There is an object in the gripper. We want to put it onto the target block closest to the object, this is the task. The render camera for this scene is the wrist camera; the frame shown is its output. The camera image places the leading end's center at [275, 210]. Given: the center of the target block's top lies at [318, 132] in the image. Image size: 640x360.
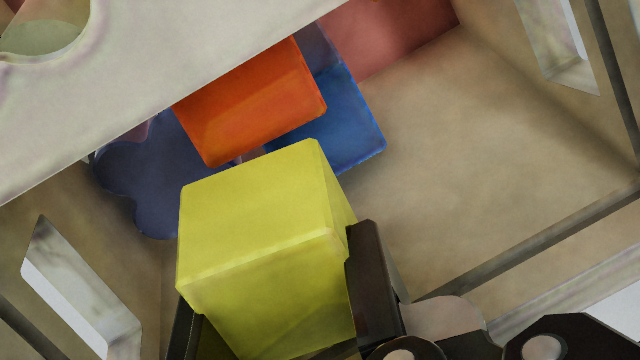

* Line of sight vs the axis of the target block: 27.0°
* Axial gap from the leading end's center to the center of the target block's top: 36 mm
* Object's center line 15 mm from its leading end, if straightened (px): [284, 249]
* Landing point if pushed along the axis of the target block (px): [257, 138]
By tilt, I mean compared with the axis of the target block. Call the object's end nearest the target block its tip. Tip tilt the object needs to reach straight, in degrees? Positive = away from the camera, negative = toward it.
+8.6°
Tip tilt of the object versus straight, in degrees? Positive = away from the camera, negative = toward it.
-8.6°
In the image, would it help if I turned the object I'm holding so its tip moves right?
No
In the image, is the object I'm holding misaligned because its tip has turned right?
Yes
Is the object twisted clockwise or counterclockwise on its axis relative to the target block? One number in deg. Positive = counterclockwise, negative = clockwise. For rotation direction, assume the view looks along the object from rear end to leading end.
-4.5
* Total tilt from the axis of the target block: 10.5°
